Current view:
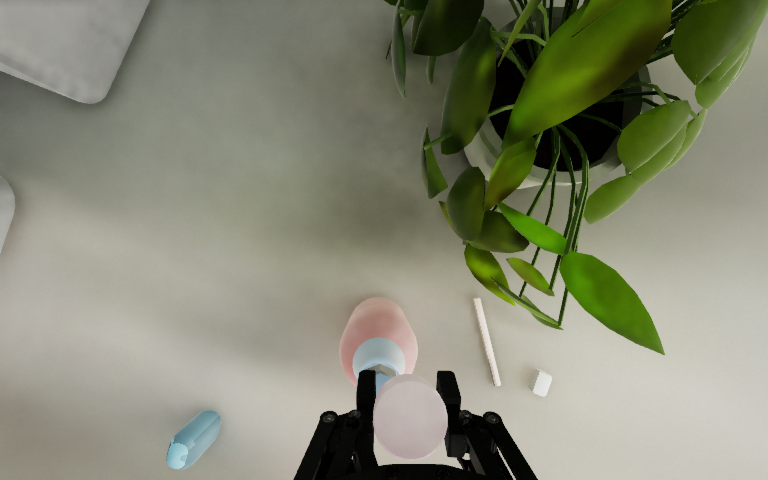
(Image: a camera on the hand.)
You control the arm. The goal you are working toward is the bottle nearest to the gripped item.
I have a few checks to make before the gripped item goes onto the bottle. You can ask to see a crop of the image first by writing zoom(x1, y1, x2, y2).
zoom(310, 330, 450, 470)
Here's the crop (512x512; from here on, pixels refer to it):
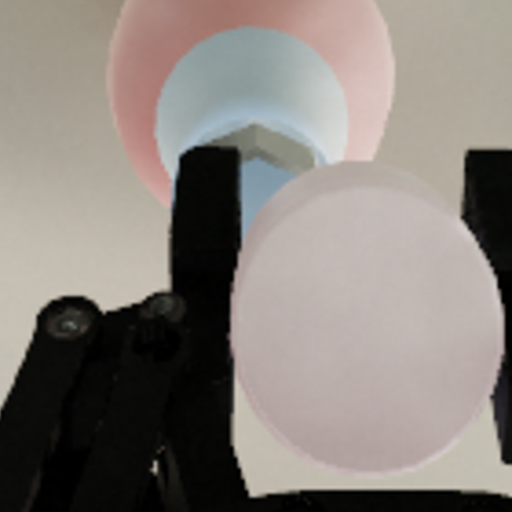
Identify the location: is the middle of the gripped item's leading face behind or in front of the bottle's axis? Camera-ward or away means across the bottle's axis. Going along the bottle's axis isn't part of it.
In front
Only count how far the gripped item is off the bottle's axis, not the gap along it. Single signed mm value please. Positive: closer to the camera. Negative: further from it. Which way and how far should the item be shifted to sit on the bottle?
-3.4
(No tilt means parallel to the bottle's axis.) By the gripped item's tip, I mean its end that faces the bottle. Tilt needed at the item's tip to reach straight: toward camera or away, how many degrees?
Toward, 9°
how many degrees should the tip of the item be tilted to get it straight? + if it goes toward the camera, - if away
+9°
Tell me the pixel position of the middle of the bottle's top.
x=254, y=235
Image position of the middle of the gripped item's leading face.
x=358, y=291
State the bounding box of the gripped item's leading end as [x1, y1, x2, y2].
[233, 160, 482, 428]
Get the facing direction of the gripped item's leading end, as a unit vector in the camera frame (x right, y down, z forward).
[0.00, 0.21, 0.98]
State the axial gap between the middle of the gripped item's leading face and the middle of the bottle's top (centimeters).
3.23
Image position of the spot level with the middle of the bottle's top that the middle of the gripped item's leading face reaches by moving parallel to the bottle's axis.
x=338, y=200
